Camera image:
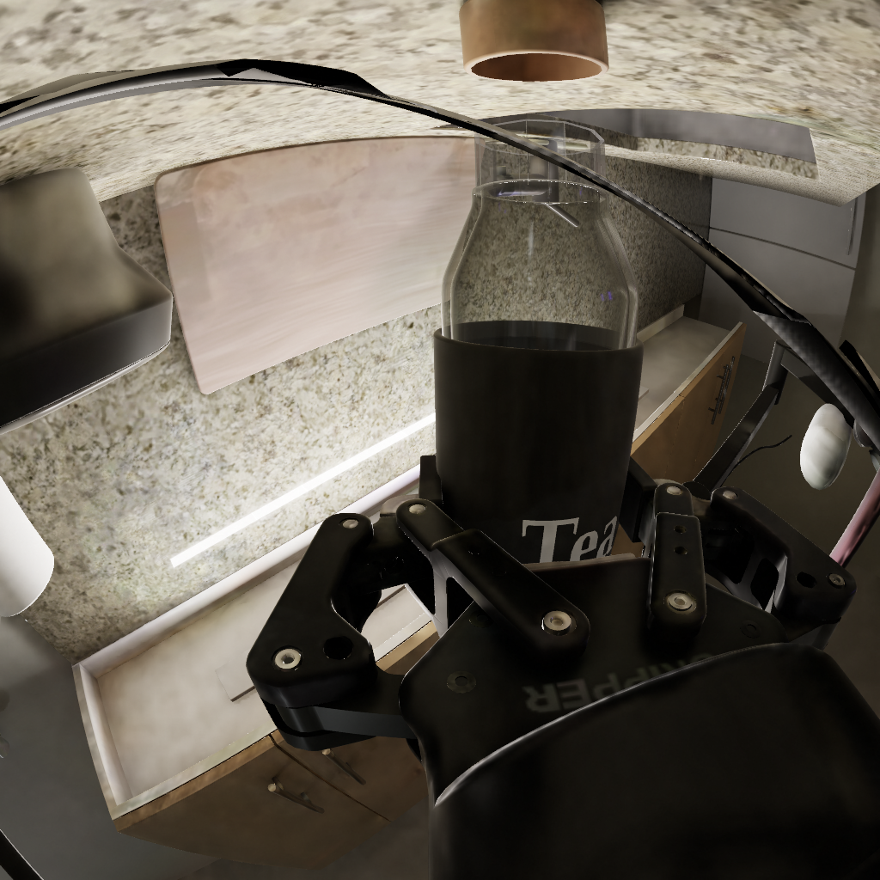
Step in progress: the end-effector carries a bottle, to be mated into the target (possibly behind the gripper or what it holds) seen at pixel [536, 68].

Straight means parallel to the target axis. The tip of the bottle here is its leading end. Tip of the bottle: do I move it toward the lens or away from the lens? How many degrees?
Toward the lens, 13°

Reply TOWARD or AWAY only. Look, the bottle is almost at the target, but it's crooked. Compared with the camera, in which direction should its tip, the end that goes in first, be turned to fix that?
TOWARD

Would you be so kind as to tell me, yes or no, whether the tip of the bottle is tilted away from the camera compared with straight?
Yes

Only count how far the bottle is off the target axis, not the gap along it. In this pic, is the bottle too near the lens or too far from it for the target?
Too near

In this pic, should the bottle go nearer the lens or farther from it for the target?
Farther

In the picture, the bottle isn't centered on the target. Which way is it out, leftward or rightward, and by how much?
Leftward, 0.7 mm

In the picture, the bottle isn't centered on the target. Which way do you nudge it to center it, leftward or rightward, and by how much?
Rightward, 0.7 mm

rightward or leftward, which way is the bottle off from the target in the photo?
leftward
